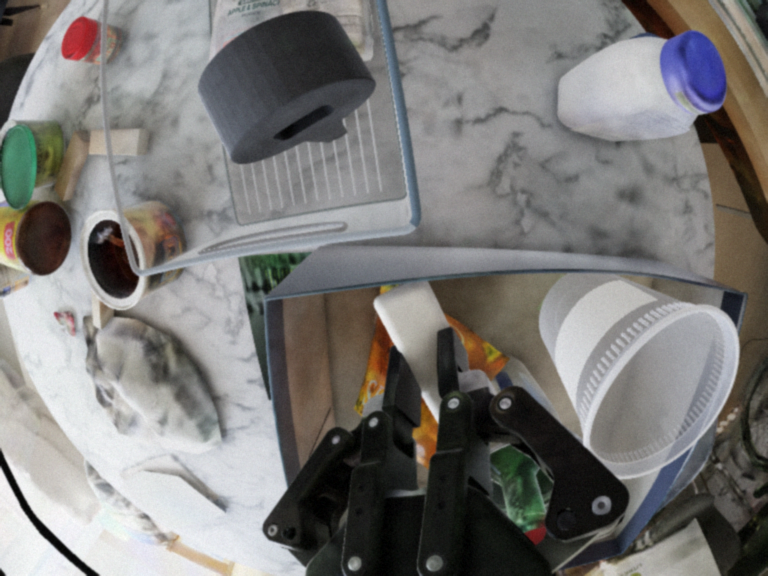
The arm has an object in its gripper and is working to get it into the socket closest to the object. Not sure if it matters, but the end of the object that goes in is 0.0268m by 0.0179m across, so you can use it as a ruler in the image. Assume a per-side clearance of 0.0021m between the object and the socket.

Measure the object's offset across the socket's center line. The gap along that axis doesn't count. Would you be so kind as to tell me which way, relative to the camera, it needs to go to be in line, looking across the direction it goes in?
Away from the camera
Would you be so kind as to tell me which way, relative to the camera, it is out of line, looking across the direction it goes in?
Toward the camera
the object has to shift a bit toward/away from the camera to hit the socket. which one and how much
away, 18.7 mm
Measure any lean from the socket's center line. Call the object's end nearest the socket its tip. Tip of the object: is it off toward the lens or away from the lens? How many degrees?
Away from the lens, 4.1°
